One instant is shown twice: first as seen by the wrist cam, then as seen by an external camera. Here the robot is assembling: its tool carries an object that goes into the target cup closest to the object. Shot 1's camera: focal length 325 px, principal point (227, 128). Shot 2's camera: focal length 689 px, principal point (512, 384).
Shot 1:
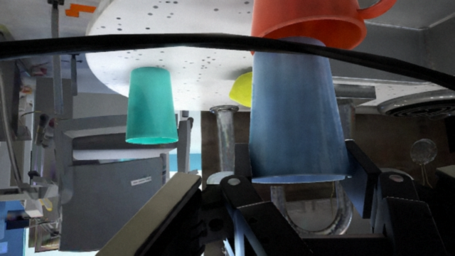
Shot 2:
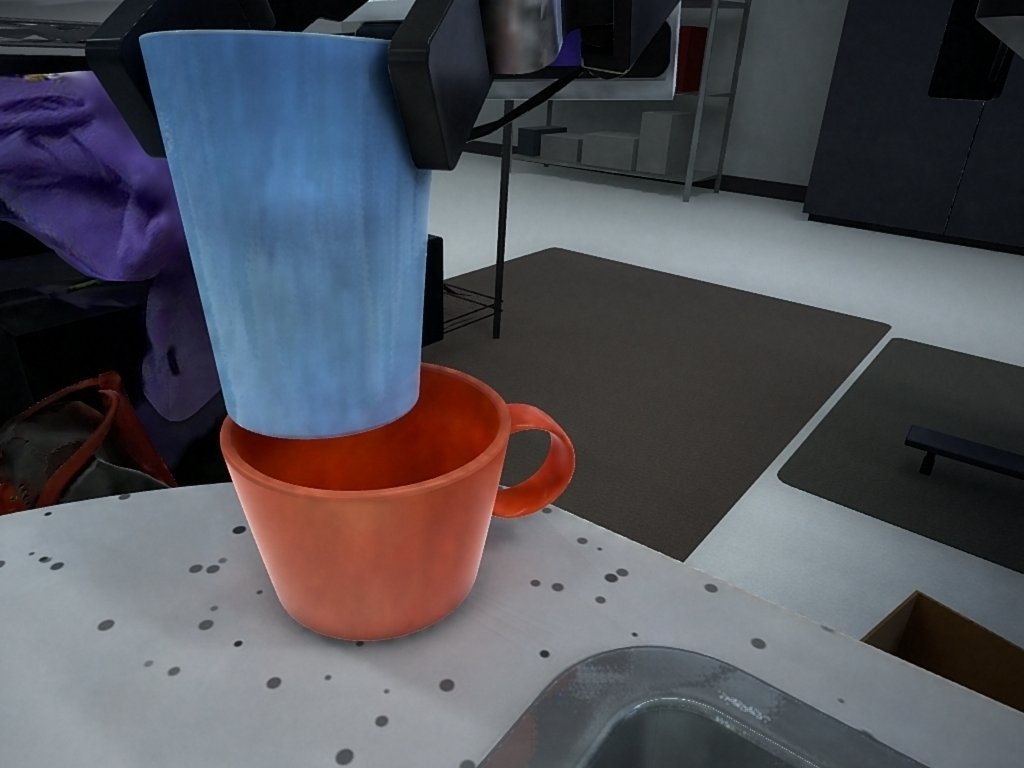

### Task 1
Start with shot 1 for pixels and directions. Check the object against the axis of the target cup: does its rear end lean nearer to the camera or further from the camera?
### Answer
Nearer

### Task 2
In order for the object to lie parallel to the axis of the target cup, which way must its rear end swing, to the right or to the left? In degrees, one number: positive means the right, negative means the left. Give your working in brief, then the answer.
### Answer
Leading end at (289, 53)
50 mm back along its center line: (295, 147)
If it were straight, that would be at (297, 148)
The difference has a component of 1.9 px to the left
At about 2.06 px/mm, that's 1.9 / 2.06 = 0.9 mm
Its rear end leans asin(0.9 / 50) = 1° that way, so its leading end points to the right
Final answer: 1
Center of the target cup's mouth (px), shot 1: (306, 45)
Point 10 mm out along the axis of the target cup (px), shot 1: (308, 63)
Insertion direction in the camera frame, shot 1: [-0.06, -0.99, 0.16]
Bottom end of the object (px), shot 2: (326, 401)
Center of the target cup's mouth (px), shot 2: (370, 415)
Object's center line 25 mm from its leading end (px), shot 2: (316, 281)
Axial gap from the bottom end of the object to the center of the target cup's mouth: 2.9 mm
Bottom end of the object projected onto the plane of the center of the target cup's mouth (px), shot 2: (327, 413)
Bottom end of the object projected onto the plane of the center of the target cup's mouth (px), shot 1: (288, 48)

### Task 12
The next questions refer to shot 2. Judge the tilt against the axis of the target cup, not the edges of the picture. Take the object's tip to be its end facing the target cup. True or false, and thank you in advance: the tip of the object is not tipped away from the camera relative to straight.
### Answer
True
